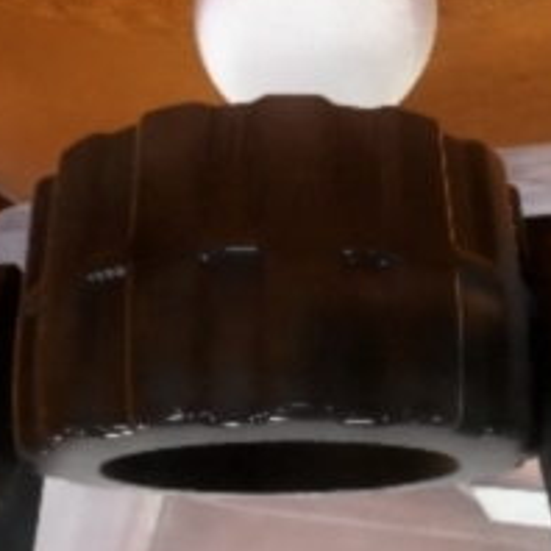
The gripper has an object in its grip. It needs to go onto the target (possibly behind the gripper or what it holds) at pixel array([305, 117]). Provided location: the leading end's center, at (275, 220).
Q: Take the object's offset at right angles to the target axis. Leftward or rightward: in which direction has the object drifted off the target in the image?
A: Leftward

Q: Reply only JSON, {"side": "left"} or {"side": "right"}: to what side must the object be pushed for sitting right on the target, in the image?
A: {"side": "right"}

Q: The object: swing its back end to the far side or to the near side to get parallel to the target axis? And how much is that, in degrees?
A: far side, 0.2 degrees

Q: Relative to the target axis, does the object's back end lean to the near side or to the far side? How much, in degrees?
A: near side, 0.2 degrees

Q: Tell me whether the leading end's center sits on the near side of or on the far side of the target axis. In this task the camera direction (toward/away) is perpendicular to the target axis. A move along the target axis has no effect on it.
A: near side

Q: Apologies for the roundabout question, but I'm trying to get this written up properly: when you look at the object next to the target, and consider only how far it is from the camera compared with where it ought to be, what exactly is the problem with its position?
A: It's too close to the camera
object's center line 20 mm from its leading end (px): (277, 371)
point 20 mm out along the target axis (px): (293, 245)
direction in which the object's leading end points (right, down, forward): [-0.01, -0.90, 0.44]
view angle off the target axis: 57.8 degrees
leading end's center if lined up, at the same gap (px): (294, 230)
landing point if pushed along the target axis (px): (287, 105)
